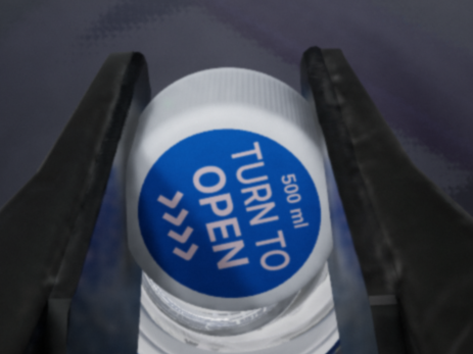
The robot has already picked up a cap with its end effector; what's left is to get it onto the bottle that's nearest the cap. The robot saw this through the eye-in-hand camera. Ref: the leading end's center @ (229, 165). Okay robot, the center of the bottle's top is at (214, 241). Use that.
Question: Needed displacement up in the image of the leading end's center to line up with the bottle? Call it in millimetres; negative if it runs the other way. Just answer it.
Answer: -11.3
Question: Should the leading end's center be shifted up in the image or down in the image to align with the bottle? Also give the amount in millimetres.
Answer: down, 11.3 mm
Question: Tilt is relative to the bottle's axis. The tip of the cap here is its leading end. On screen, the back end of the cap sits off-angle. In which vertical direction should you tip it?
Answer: Up
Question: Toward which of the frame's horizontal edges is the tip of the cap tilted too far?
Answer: Toward the top edge
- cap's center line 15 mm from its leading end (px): (228, 210)
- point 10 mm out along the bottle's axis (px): (210, 242)
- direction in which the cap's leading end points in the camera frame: [0.08, -0.20, 0.98]
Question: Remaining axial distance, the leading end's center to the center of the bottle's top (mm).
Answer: Unclear when looking along the axis: probably 6 to 22 mm. A side view would help.
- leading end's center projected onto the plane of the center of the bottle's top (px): (232, 169)
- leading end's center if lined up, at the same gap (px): (210, 242)
